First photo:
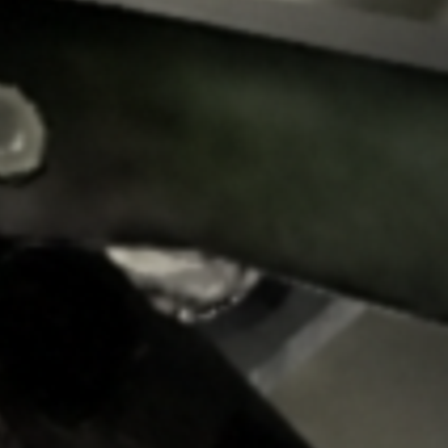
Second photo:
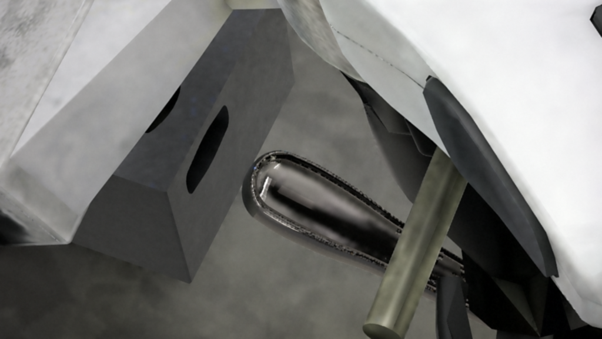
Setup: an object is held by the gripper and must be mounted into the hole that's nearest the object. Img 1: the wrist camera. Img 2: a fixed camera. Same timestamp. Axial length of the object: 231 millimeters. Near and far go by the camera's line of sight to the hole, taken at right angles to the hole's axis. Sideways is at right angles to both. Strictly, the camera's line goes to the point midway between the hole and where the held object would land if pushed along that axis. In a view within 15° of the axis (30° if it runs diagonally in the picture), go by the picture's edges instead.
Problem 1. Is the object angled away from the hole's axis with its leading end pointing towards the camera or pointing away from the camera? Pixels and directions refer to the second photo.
towards
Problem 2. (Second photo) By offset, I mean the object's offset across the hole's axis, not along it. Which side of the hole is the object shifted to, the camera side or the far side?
The camera side, 1.9 mm.
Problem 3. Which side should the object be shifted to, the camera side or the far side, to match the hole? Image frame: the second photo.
The far side, 1.9 mm.
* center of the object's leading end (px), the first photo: (232, 276)
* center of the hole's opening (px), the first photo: (241, 278)
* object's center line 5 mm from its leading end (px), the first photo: (212, 268)
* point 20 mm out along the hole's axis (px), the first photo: (197, 289)
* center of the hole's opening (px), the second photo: (207, 149)
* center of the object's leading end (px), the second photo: (247, 171)
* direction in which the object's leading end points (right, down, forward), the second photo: [-0.88, -0.47, -0.08]
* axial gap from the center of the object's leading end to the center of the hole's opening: 12.2 mm
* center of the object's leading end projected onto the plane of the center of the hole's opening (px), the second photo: (202, 156)
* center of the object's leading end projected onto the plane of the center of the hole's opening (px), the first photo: (257, 270)
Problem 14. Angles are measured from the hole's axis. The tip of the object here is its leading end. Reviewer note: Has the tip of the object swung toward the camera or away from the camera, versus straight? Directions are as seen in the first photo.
The tip has swung 10° toward the camera.
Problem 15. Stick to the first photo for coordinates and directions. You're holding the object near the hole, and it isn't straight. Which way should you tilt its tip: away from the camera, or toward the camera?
away
